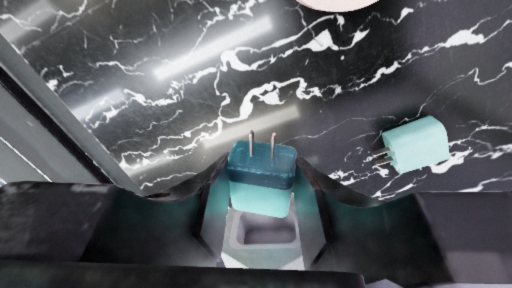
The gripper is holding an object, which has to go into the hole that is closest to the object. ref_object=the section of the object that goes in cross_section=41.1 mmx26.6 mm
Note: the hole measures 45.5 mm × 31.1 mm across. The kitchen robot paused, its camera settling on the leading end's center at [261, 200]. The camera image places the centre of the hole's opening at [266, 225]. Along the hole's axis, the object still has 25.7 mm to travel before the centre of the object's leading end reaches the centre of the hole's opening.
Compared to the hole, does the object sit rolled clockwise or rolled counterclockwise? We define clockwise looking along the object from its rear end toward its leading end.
Clockwise
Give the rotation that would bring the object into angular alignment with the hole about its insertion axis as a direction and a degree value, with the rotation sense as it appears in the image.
anticlockwise 8.6 deg
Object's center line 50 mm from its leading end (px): [262, 148]
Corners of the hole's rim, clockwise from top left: [240, 211], [293, 209], [297, 243], [235, 244]
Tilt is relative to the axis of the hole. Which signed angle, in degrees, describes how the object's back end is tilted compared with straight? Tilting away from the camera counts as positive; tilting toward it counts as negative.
-7.7°
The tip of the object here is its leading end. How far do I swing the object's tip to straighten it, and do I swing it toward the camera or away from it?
7.7°, toward the camera
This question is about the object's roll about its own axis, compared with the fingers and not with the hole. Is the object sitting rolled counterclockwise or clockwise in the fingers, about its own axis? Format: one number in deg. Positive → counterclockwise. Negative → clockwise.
-10.5
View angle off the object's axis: 37.0°
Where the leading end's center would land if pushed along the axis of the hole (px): [266, 223]
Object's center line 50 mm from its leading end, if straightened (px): [250, 143]
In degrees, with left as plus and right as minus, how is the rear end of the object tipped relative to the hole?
-7.5°
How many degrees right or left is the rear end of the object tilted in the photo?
7.5° right.
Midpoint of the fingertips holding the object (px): [261, 151]
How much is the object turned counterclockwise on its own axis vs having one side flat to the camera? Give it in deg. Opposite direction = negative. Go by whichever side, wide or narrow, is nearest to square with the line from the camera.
-10.5
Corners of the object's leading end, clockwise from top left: [240, 184], [289, 192], [286, 220], [231, 210]
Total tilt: 10.7°
